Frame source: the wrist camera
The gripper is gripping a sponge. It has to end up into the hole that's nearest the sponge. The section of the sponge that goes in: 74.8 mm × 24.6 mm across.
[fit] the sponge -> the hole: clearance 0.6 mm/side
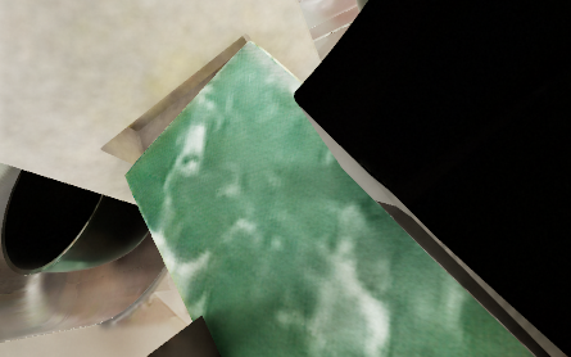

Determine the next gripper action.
Tilt the sponge's rear end 9° to the left and 5° nearer to the camera, pivoting on its leading end. Turn it 5° clockwise, as seen from its rear end. Shift the sponge 3 mm to the left and 1 mm nearer to the camera. Then slide it straight in.
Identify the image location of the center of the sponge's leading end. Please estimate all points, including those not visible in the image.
[201, 118]
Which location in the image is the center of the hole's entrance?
[190, 110]
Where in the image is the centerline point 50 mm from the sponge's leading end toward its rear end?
[269, 208]
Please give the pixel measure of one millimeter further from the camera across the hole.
1.8
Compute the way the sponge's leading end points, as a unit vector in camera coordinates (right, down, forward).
[-0.58, -0.67, 0.46]
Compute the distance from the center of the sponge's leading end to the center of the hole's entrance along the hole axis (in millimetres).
6 mm
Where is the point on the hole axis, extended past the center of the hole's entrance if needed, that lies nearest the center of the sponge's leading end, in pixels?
[194, 118]
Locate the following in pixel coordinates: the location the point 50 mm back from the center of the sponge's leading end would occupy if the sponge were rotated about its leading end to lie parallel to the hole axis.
[247, 216]
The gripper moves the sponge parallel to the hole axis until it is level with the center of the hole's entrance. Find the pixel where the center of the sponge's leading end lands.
[197, 110]
